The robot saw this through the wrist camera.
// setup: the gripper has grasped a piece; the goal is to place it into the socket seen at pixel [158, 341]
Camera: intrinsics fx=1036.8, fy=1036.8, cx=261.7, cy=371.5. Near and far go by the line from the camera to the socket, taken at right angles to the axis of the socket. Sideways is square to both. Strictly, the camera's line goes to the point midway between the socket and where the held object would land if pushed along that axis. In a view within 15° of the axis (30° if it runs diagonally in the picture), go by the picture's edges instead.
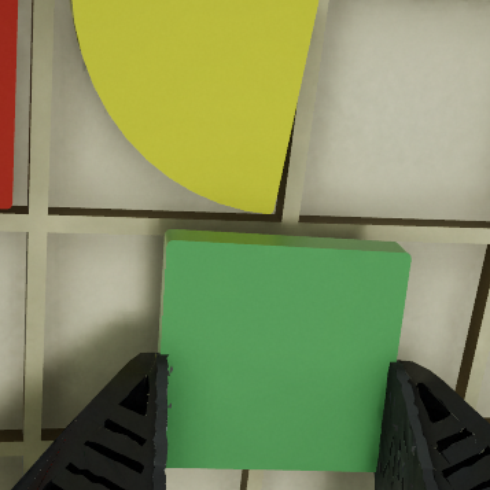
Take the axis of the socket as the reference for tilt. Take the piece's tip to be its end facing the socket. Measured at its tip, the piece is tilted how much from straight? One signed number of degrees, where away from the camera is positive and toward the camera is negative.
+7.6°

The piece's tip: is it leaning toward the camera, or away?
away

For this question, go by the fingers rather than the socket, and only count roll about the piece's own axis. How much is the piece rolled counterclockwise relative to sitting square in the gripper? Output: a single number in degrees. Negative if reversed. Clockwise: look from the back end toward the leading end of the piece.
-0.2

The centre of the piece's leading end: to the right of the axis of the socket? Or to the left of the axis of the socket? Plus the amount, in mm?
11.9 mm right

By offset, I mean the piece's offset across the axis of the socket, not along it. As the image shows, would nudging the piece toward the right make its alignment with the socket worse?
Yes

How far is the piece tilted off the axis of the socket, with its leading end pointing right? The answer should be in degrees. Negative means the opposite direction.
4.4

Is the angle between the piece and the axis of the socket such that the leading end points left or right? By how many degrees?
4.4° right

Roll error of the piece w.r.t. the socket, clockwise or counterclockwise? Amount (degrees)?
0.7° counterclockwise

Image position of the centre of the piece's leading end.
[273, 347]

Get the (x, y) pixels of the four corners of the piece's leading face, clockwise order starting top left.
[164, 228], [400, 241], [370, 454], [152, 448]

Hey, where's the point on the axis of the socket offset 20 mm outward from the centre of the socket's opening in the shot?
[189, 418]

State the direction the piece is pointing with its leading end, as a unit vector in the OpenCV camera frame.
[-0.13, -0.37, 0.92]

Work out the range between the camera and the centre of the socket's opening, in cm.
13.0 cm

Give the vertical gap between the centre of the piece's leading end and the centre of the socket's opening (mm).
13.3

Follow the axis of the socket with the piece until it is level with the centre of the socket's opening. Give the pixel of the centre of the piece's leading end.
[245, 303]

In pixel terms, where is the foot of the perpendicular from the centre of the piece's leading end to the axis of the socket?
[177, 389]
